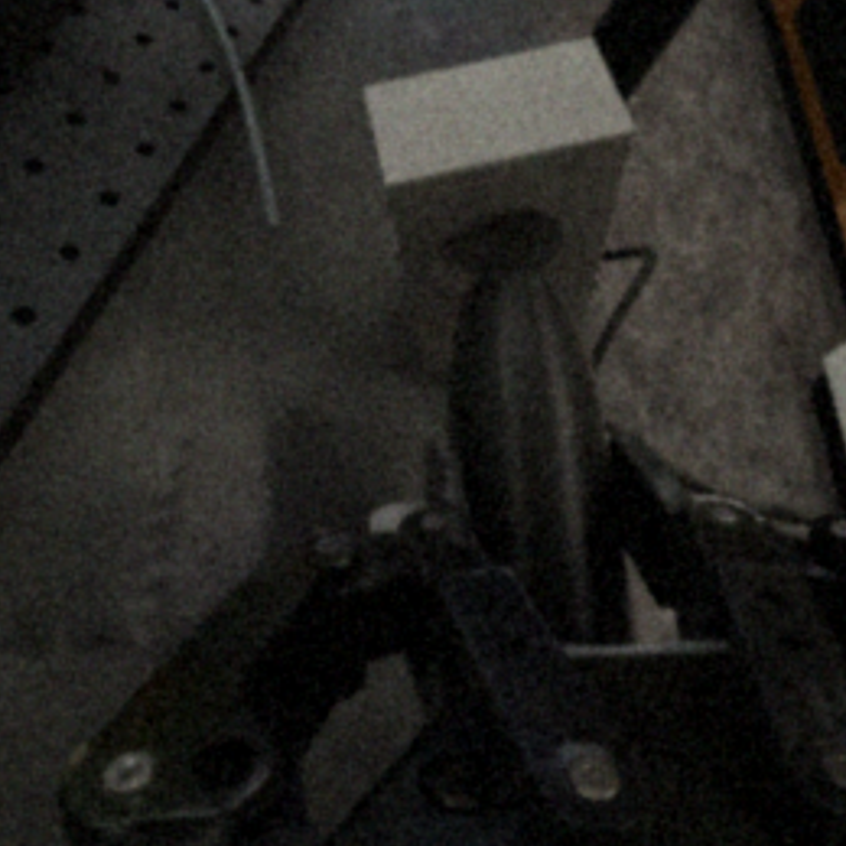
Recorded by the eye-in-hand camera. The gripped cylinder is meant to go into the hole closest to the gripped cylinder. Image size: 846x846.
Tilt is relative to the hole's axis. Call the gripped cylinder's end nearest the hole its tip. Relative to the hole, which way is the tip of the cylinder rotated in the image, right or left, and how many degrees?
Right, 10 degrees
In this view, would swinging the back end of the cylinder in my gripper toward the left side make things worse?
Yes
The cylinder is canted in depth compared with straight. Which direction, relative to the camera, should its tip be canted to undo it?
Away from the camera
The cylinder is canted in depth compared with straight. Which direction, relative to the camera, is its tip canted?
Toward the camera
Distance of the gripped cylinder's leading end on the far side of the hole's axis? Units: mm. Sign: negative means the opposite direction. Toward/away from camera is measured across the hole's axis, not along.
0
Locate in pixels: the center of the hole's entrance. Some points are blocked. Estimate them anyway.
[498, 253]
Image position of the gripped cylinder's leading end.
[509, 288]
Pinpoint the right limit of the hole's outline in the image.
[565, 231]
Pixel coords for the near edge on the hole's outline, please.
[486, 214]
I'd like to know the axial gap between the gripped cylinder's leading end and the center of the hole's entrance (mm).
12 mm
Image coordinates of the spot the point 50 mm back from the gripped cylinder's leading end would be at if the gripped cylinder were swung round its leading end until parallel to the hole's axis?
[563, 463]
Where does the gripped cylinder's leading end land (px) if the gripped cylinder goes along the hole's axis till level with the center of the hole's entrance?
[498, 253]
